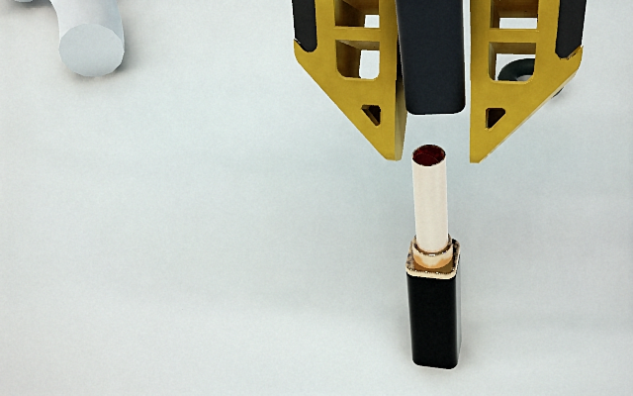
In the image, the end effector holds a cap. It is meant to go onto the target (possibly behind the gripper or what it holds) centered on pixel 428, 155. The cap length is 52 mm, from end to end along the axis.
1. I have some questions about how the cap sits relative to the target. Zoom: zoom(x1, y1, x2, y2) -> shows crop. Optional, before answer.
zoom(250, 0, 530, 280)
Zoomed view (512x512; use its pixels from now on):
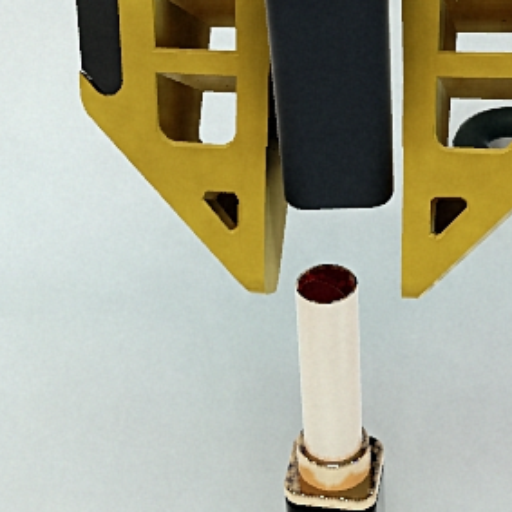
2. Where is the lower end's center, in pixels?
x=338, y=168
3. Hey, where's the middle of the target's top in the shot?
x=326, y=283
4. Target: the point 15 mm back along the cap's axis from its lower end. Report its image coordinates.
x=334, y=89
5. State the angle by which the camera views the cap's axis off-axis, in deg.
43
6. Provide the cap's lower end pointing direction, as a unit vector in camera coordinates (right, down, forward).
[0.14, 0.60, 0.79]
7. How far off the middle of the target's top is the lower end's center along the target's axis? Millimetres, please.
23 mm
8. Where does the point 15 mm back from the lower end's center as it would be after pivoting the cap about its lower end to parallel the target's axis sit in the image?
x=335, y=77
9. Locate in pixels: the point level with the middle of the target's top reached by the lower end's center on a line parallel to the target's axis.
x=343, y=297
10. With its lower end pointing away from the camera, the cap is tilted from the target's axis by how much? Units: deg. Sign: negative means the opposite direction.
+10
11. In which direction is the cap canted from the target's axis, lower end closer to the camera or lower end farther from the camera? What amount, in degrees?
10° farther
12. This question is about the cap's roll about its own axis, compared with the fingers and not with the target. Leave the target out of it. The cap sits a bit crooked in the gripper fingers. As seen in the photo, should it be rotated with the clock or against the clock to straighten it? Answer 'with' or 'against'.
with
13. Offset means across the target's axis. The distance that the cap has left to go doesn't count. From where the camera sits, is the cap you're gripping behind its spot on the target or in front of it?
In front
